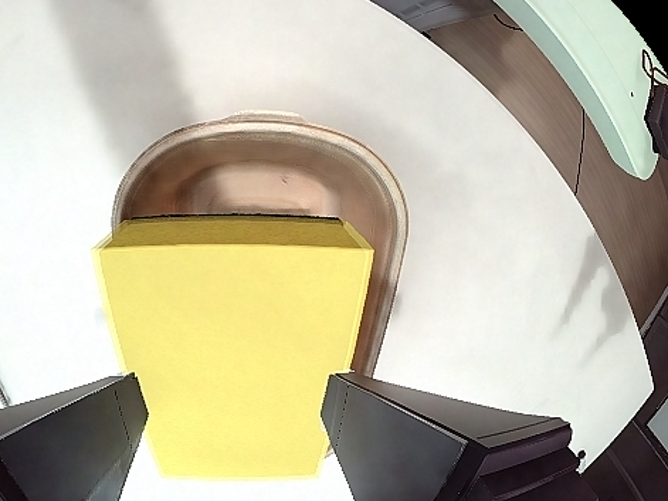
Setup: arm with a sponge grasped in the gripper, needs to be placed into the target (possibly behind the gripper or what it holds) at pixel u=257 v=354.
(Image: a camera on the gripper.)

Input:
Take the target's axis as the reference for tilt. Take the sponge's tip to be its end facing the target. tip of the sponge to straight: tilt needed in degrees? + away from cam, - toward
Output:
+2°
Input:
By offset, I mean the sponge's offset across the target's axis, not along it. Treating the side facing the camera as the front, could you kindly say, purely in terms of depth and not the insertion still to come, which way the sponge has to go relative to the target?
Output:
Toward the back
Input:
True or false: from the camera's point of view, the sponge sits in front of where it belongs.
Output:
True
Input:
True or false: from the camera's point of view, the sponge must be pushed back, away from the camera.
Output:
True
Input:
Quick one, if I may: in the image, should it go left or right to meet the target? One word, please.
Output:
right
